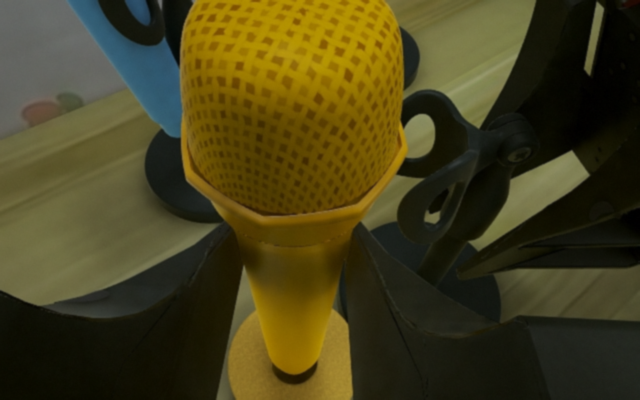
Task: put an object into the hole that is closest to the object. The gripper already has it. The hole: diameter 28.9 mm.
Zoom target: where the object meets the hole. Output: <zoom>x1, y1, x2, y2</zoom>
<zoom>230, 280, 350, 400</zoom>
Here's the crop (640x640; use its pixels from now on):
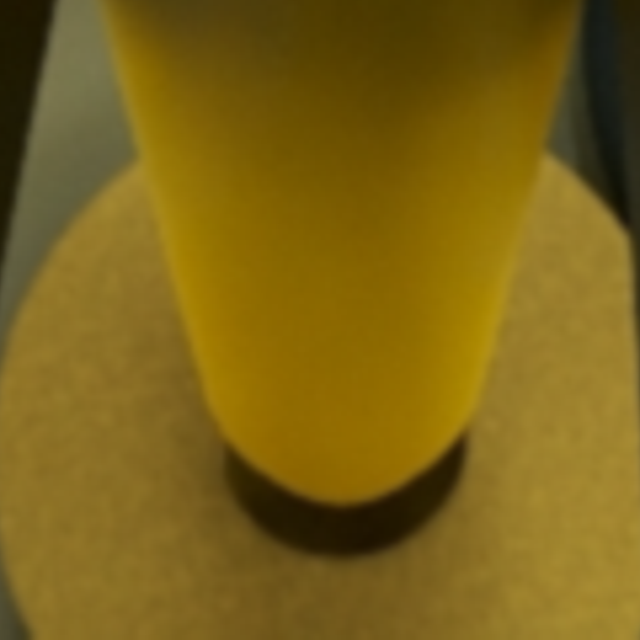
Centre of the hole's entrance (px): [343, 422]
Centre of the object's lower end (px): [344, 391]
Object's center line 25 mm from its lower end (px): [343, 331]
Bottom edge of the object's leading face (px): [340, 506]
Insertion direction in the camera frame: [-0.04, 0.54, 0.84]
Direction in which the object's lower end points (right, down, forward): [-0.05, 0.54, 0.84]

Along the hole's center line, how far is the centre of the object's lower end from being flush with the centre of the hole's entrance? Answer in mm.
Unclear from nearly end-on: roughly 0 to 28 mm. A side view would help.
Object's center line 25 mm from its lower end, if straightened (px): [342, 330]
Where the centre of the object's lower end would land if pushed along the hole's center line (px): [344, 400]
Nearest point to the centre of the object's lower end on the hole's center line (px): [342, 413]

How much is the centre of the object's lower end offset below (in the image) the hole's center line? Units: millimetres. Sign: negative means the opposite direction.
-2.4

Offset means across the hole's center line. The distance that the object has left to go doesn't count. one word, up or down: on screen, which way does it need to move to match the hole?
down
